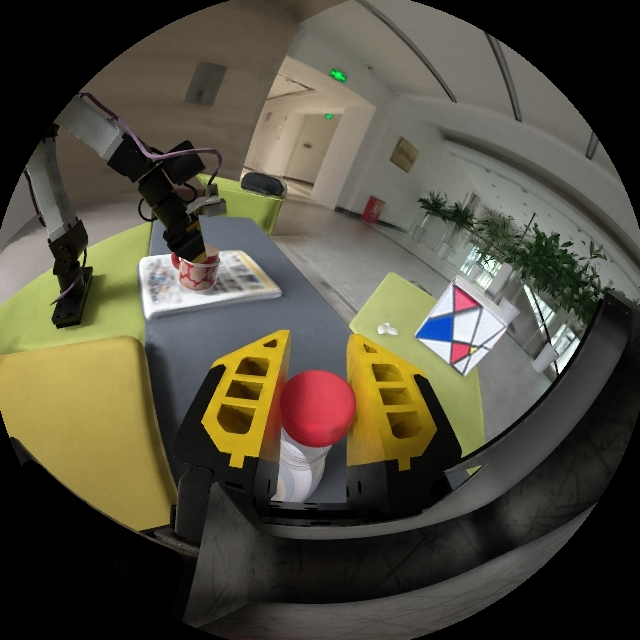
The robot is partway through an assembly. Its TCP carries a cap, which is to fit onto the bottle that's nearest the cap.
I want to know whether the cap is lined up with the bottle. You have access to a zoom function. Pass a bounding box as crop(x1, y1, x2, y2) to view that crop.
crop(240, 360, 350, 470)
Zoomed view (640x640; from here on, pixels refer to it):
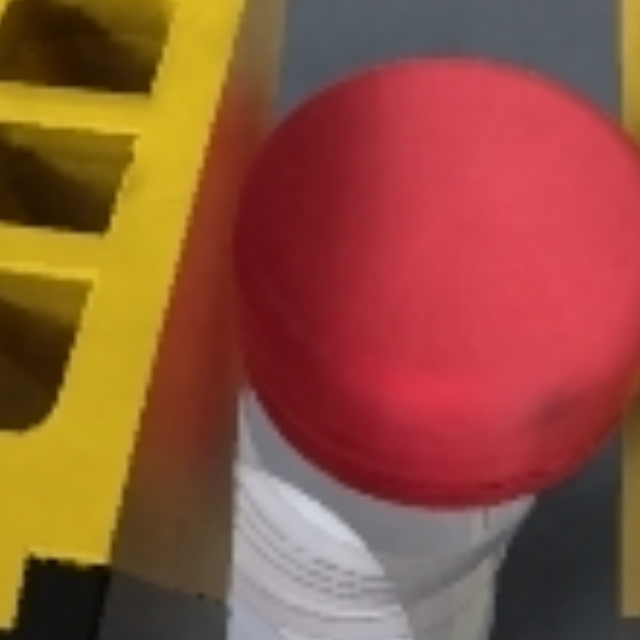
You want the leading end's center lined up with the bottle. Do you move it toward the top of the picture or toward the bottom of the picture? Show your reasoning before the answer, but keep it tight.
Leading end at (442, 330), bottle at (390, 421)
Gap along the axis ≈ 13.0 mm
Pushed straight on, it lands at (393, 396)
Its miss has a component of 25.6 px toward the top of the picture
Scale that way ≈ 10.35 px/mm
Offset = 25.6 / 10.35 = 2.5 mm
Final answer: down
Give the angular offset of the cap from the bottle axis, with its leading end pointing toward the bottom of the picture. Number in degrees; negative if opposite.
1
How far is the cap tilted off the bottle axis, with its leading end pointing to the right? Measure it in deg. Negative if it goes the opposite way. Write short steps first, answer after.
Leading end at (442, 330)
10 mm back along its center line: (452, 263)
If it were straight, that would be at (487, 269)
The difference has a component of 34.4 px to the left
At about 13.33 px/mm, that's 34.4 / 13.33 = 2.6 mm
Its top leans asin(2.6 / 10) = 15° that way, so its leading end points to the right
Final answer: 15
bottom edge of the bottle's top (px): (385, 576)
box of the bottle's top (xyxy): [224, 280, 546, 576]
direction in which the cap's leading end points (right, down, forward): [-0.08, 0.80, 0.59]
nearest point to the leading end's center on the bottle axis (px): (440, 357)
